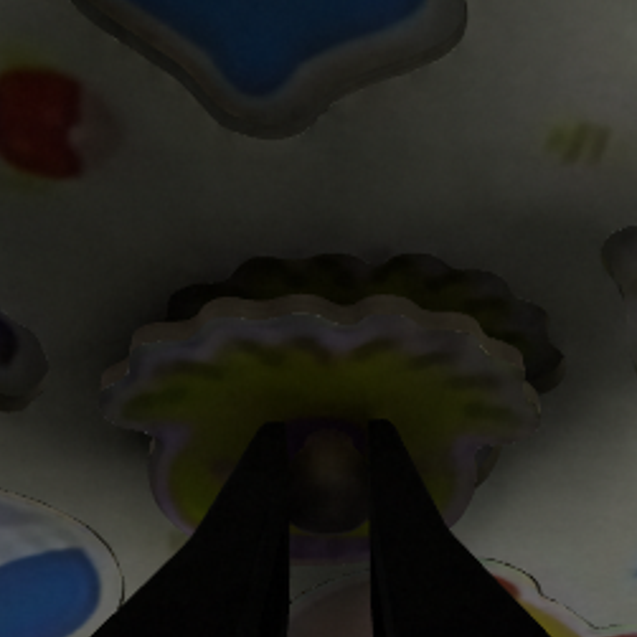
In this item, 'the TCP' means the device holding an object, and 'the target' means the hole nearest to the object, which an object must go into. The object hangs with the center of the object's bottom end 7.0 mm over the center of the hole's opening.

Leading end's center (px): (322, 425)
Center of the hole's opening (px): (350, 392)
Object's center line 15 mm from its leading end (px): (321, 512)
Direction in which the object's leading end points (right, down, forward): [-0.09, -0.72, 0.69]
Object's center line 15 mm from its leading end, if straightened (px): (321, 507)
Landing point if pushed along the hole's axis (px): (322, 390)
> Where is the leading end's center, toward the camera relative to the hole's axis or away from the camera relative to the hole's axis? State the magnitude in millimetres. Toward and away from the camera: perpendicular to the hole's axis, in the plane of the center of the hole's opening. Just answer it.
Toward, 0.5 mm
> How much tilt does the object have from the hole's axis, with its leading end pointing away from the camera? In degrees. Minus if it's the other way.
-4
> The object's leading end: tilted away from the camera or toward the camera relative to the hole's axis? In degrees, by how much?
Toward, 4°
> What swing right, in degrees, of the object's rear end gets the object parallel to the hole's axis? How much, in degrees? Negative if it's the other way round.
0
